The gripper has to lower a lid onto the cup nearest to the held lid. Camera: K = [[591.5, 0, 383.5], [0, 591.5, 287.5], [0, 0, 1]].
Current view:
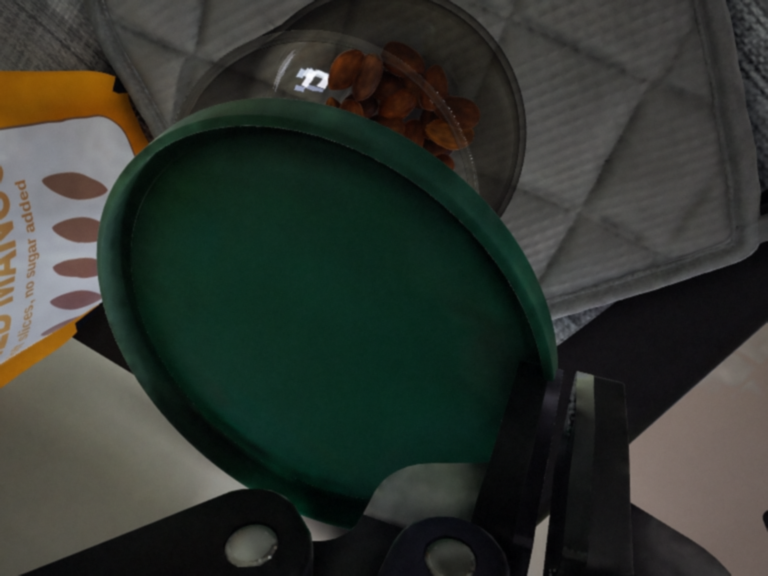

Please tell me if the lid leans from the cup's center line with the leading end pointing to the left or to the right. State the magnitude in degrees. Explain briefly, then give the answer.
Leading end at (314, 342)
10 mm back along its center line: (289, 376)
If it were straight, that would be at (297, 370)
The difference has a component of 9.2 px to the left
At about 5.46 px/mm, that's 9.2 / 5.46 = 1.7 mm
Its rear end leans asin(1.7 / 10) = 10° that way, so its leading end points to the right
Answer: 10 deg right
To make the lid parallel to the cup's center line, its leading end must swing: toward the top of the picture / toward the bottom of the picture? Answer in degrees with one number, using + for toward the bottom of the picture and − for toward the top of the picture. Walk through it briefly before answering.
Leading end at (314, 342)
10 mm back along its center line: (289, 376)
If it were straight, that would be at (297, 370)
The difference has a component of 7.1 px toward the bottom of the picture
At about 4.83 px/mm, that's 7.1 / 4.83 = 1.5 mm
Its rear end leans asin(1.5 / 10) = 9° that way, so its leading end points toward the top of the picture
Answer: 9
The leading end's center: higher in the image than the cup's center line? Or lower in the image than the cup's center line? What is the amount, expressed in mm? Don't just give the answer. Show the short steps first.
Leading end at (314, 342), cup at (315, 206)
Gap along the axis ≈ 23.7 mm
Pushed straight on, it lands at (345, 290)
Its miss has a component of 82.5 px toward the bottom of the picture
Scale that way ≈ 4.26 px/mm
Offset = 82.5 / 4.26 = 19.4 mm
Answer: 19.4 mm lower
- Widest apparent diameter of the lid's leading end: 489 px
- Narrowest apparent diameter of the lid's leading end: 351 px
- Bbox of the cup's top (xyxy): [165, 30, 478, 346]
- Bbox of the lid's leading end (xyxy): [117, 97, 558, 509]
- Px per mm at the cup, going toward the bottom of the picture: 4.5
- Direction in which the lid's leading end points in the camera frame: [0.35, -0.52, 0.78]
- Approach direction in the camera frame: [0.19, -0.41, 0.89]
